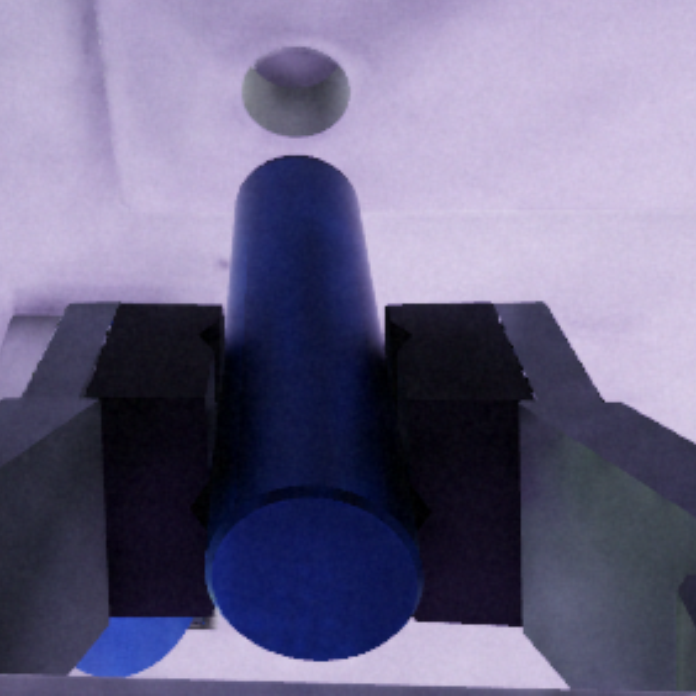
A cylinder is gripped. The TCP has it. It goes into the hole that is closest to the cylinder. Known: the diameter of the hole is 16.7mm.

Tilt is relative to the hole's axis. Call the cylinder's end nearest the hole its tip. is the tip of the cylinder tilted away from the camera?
yes

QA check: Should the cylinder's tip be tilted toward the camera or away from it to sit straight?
The tip should be tilted 11° toward the camera.
